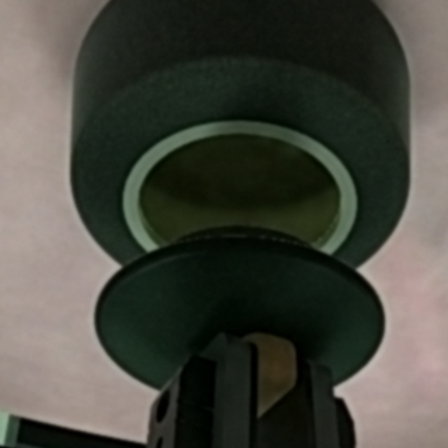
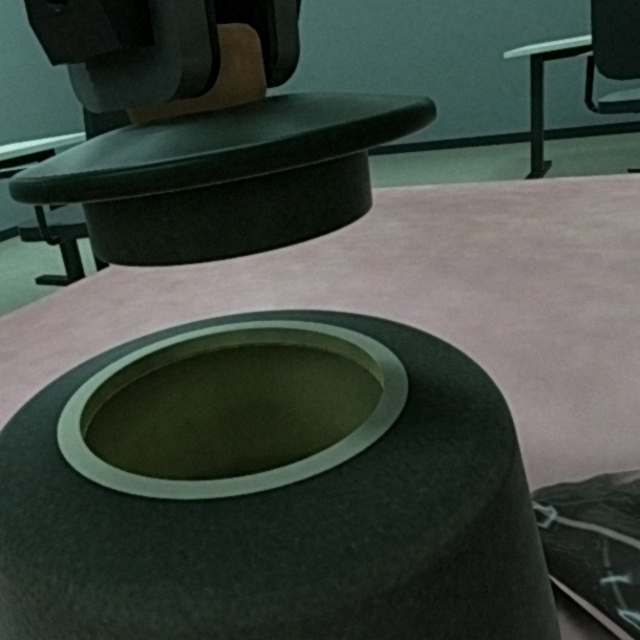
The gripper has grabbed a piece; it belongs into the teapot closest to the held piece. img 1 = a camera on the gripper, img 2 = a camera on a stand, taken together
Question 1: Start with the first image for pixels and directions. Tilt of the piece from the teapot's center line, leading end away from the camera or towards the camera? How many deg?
towards, 1°

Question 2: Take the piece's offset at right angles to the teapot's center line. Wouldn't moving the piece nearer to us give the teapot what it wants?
No

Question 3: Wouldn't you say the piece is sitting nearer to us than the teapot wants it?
Yes

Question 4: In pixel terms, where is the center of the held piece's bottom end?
[240, 288]

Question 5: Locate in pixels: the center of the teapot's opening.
[239, 212]

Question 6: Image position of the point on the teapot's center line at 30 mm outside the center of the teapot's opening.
[239, 310]

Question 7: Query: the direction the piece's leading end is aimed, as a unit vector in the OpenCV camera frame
[-0.05, -0.65, 0.76]

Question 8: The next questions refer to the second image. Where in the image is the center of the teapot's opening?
[227, 386]

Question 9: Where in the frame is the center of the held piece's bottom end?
[230, 224]

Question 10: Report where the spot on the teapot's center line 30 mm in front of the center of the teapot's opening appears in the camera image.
[196, 213]

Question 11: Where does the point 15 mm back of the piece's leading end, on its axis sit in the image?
[212, 123]

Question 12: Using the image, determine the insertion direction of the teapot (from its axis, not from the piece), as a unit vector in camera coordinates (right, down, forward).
[0.17, 0.93, 0.31]

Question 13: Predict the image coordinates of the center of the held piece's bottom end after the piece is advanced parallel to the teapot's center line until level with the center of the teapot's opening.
[256, 386]

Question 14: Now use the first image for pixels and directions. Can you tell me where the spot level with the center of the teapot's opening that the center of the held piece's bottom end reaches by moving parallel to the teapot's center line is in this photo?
[240, 197]

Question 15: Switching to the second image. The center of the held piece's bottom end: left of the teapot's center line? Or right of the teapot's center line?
right
